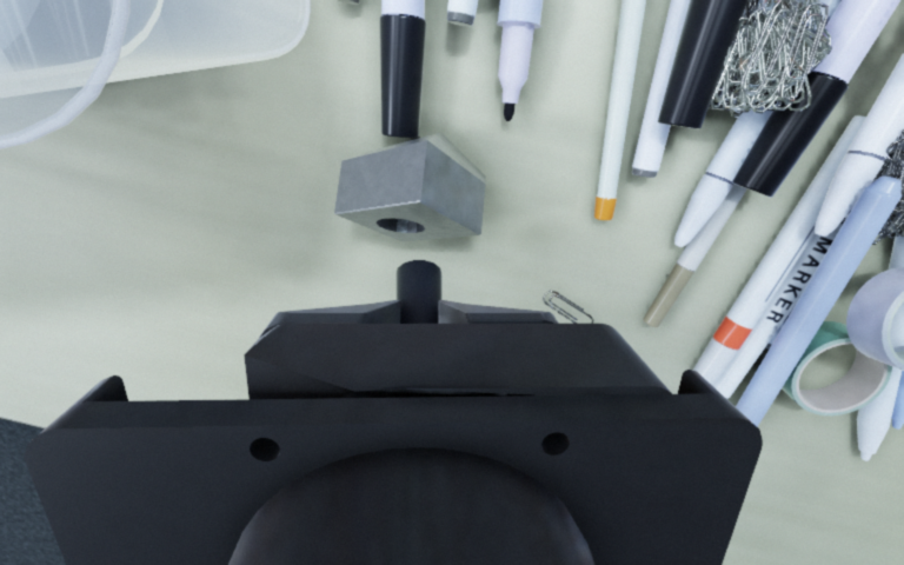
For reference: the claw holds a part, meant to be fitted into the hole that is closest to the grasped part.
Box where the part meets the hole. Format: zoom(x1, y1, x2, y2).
zoom(380, 190, 530, 340)
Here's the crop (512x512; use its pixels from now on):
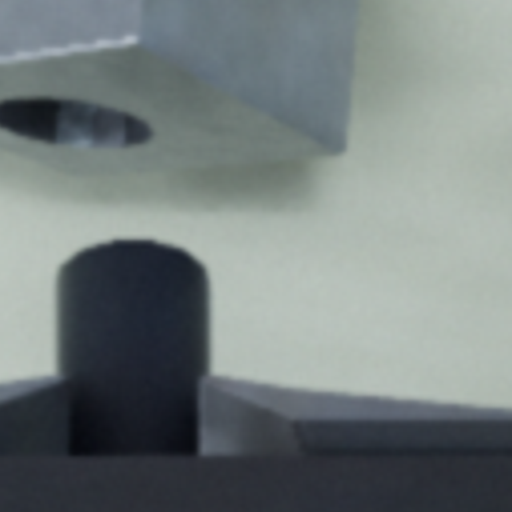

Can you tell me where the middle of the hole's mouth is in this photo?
(70,124)

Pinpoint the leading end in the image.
(132,282)

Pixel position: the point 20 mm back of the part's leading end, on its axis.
(133,433)

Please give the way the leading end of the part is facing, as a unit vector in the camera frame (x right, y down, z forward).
[-0.05, -0.84, 0.54]

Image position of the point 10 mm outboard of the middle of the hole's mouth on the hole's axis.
(60,207)

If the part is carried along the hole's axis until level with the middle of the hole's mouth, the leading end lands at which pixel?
(147,143)

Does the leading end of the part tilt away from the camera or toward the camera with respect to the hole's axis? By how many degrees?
Away, 24°

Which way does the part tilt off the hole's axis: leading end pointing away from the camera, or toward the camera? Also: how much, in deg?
Away, 24°

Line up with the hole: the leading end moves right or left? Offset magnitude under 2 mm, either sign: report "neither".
Left

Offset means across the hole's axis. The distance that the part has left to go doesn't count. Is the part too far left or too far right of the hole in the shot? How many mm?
Right, 9.2 mm

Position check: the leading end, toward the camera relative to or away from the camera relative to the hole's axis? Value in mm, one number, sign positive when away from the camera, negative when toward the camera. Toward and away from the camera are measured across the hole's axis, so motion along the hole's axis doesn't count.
4.1
